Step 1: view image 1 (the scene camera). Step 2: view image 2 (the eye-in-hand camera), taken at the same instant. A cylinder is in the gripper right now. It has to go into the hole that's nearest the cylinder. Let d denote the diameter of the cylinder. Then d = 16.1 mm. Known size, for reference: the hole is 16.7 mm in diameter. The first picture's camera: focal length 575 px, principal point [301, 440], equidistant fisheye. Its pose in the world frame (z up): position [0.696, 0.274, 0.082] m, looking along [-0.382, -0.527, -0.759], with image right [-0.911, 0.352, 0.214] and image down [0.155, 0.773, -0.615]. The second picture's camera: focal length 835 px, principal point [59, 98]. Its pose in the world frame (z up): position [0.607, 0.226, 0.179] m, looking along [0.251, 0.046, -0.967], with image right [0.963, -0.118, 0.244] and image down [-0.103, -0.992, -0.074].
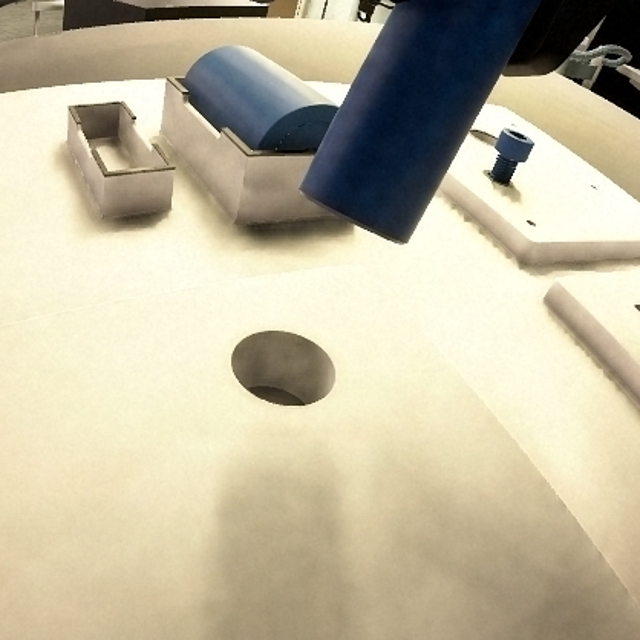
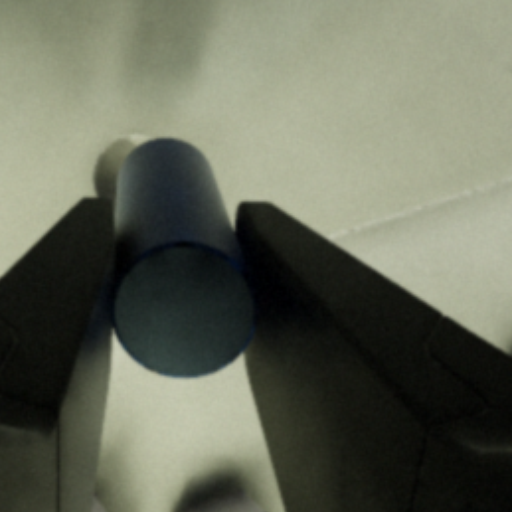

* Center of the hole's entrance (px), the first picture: [284, 365]
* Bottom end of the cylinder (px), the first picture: [351, 217]
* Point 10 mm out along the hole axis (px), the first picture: [297, 317]
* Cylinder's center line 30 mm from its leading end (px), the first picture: [455, 26]
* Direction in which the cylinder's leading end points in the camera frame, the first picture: [-0.43, 0.78, 0.44]
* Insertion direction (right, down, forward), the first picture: [-0.21, 0.61, 0.76]
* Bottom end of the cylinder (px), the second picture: [165, 184]
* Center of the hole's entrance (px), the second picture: [134, 177]
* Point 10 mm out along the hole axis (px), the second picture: [152, 177]
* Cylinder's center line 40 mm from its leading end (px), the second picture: [179, 279]
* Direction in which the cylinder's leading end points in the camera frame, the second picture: [0.08, -0.19, 0.98]
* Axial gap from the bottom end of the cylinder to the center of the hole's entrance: 27 mm
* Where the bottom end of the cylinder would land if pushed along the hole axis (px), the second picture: [115, 180]
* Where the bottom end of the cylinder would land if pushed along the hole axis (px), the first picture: [306, 362]

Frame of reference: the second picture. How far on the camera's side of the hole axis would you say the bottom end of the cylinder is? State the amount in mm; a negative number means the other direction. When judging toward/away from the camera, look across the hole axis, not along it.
4

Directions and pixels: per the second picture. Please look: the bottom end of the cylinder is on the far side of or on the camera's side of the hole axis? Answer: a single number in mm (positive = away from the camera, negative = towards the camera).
-4

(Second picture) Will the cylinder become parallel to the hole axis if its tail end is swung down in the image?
No

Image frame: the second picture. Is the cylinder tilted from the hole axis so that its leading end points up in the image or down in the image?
Up

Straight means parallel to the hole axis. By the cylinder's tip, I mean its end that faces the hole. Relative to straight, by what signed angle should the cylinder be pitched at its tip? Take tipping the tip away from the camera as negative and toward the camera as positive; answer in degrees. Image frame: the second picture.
+18°

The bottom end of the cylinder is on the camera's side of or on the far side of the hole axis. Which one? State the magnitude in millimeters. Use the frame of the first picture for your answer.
Far side, 2 mm

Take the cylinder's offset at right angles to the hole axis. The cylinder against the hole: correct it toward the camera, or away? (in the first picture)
toward the camera
